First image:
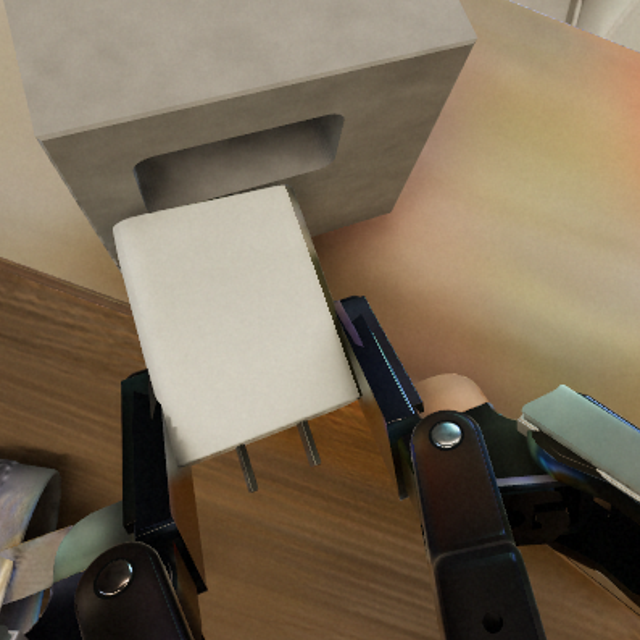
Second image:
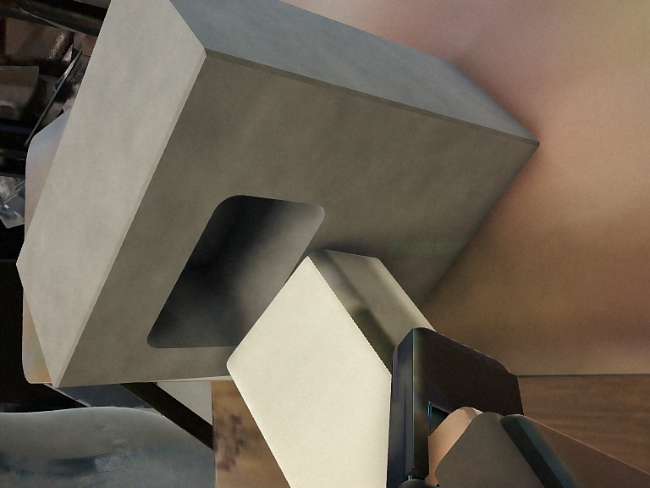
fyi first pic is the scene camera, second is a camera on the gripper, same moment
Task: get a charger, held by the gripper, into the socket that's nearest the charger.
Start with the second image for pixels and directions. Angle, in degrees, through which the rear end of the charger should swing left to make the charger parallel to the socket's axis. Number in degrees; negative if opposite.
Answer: 1
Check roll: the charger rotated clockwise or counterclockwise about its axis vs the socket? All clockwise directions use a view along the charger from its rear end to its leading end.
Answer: clockwise
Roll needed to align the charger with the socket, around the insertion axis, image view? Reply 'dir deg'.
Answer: ccw 6
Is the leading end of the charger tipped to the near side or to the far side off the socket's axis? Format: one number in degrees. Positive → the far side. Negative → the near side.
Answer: -1
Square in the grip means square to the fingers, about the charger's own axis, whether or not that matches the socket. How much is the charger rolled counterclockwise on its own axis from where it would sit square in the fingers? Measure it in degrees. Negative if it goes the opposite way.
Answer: -9
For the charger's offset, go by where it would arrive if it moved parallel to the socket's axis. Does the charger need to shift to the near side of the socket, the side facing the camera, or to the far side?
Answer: near
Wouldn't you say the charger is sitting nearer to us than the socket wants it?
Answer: No
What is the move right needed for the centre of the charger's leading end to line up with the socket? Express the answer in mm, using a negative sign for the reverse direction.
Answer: -8.2
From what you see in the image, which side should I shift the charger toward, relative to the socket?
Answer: The left
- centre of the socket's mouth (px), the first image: [244, 164]
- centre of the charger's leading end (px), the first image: [205, 218]
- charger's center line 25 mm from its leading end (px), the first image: [237, 325]
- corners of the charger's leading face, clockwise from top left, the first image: [109, 221], [294, 178], [280, 216], [118, 257]
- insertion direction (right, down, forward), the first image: [-0.37, -0.88, 0.30]
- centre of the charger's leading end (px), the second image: [301, 312]
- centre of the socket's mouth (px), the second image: [235, 278]
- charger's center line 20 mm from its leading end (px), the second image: [346, 382]
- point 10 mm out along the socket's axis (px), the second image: [256, 315]
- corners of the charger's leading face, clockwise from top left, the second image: [309, 244], [383, 256], [295, 368], [219, 369]
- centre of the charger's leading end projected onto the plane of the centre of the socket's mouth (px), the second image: [301, 311]
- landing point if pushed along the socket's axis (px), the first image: [204, 217]
